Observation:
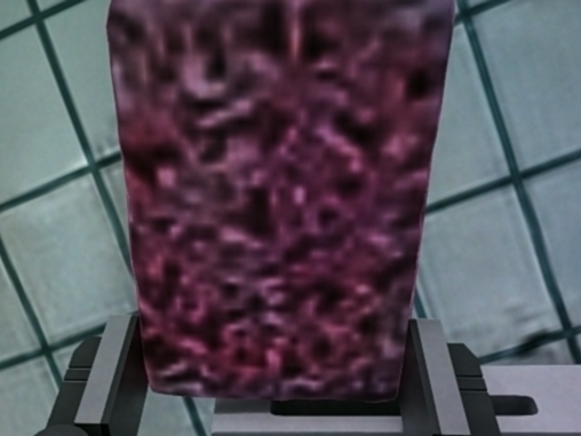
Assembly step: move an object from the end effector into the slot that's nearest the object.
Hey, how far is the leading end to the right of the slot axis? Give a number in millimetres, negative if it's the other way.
-29.9

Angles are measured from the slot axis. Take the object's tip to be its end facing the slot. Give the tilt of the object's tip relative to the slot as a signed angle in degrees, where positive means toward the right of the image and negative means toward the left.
-3°

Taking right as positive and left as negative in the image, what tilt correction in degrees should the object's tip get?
3°

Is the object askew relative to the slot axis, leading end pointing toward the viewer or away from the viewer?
Toward

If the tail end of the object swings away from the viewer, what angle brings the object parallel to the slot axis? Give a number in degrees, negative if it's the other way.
-5

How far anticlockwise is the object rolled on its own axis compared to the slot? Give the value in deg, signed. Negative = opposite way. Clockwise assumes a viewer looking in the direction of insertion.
1

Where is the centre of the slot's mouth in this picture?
(399, 405)

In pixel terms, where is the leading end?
(272, 396)

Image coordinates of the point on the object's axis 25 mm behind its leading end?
(272, 309)

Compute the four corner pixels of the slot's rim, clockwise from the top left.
(269, 396), (533, 394), (540, 415), (268, 416)

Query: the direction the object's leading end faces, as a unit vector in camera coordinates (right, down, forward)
[0.05, 0.83, 0.56]

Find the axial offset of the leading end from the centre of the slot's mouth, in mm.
3.1 mm

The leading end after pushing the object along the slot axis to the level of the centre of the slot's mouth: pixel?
(273, 405)
